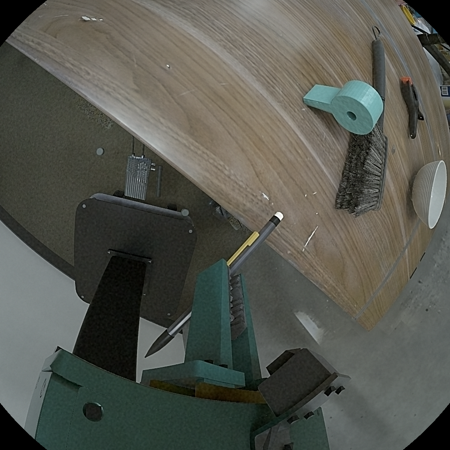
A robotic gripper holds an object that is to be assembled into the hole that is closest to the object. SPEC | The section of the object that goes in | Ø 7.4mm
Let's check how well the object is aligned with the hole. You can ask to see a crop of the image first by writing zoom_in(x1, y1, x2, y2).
zoom_in(200, 80, 410, 290)
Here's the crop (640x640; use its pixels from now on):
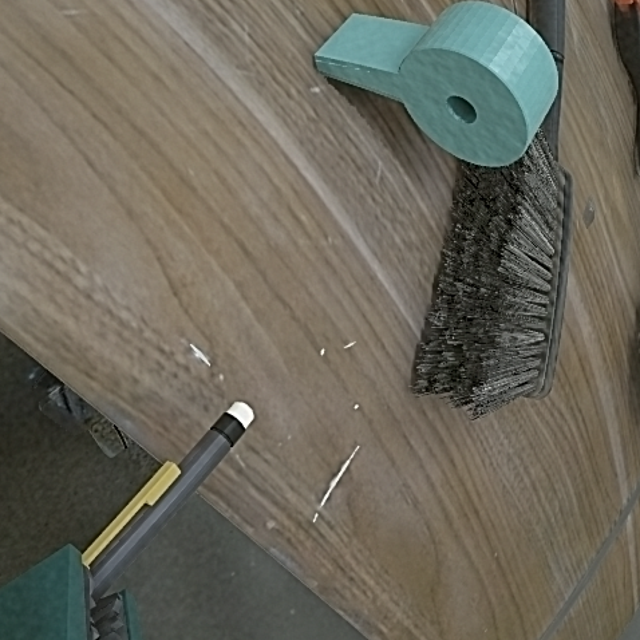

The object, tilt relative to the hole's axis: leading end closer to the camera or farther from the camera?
farther

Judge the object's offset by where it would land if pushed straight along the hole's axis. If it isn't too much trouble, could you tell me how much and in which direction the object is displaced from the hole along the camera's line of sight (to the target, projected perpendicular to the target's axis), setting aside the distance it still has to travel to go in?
1.7 mm away from the camera

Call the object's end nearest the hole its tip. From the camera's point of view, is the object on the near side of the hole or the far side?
The far side.

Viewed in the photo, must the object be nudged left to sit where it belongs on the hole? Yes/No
Yes

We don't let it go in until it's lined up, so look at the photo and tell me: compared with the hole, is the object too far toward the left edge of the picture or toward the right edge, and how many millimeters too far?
Toward the right edge, 2.3 mm

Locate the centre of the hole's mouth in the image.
[461, 109]

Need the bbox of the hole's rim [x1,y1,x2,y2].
[445, 95, 476, 123]

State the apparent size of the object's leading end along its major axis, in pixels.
24 px

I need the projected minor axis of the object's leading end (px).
10 px

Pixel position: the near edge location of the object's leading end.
[248, 405]

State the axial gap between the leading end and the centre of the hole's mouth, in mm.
116.9 mm

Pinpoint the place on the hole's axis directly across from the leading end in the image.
[239, 402]

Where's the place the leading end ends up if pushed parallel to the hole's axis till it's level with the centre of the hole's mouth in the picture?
[465, 117]

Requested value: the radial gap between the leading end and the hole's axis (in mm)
2.9 mm
